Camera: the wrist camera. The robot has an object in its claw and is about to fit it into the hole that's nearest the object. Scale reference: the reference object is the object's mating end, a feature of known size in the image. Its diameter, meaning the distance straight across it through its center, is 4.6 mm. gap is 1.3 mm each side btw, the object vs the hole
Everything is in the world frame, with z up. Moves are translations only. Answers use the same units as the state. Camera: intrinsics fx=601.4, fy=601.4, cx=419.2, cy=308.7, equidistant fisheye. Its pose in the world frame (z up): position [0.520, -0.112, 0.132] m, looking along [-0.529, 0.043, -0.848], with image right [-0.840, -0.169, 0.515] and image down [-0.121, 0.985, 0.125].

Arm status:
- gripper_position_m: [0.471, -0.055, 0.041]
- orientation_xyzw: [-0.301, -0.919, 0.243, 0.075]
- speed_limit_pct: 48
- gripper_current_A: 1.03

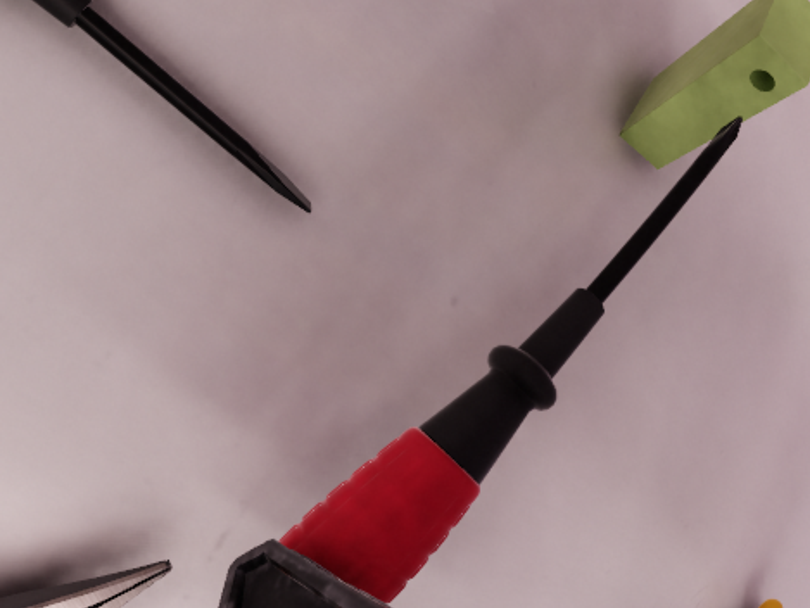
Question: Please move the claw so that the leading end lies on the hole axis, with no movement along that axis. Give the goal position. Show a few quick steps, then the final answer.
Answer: Now at [0.471, -0.055, 0.041]
Move by [0.002, -0.001, 0.004]
x: 0.471 + 0.002 = 0.473
y: -0.055 - 0.001 = -0.056
z: 0.041 + 0.004 = 0.045
Answer: [0.473, -0.056, 0.045]
